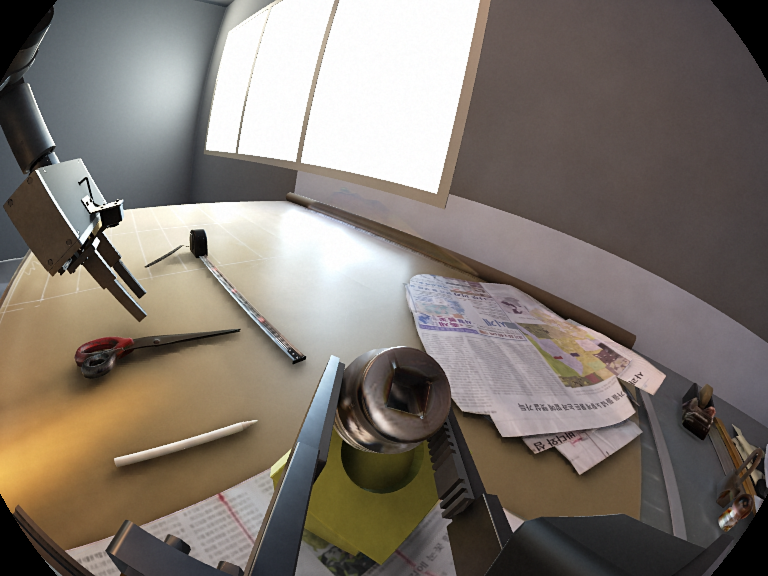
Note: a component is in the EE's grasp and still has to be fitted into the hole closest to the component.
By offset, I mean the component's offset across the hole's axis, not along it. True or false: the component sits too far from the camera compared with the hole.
False

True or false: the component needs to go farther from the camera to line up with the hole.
True

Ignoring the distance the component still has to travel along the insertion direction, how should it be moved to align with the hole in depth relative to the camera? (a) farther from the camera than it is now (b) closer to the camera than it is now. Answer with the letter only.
a

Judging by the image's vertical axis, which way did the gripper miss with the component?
Up

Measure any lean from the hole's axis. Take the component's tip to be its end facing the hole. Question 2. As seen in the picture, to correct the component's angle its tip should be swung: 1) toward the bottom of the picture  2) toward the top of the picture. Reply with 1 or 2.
2

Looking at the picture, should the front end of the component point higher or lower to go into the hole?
higher
